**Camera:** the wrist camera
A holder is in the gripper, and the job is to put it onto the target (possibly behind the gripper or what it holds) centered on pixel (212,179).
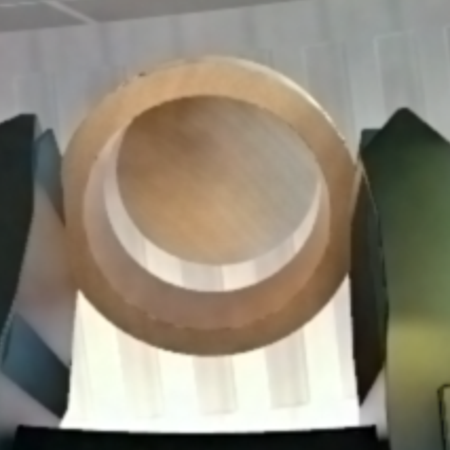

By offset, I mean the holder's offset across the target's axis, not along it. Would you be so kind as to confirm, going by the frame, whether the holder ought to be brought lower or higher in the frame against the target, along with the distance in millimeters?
Lower, 1.5 mm

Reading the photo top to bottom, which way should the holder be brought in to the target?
Toward the bottom

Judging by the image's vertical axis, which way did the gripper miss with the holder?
Up

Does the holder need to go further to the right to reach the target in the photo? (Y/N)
N

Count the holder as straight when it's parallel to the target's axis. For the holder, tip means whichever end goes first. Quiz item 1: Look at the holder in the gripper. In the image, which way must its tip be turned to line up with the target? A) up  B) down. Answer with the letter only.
B

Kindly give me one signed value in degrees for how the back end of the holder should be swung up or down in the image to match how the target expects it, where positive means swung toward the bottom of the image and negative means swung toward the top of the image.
-5.7°
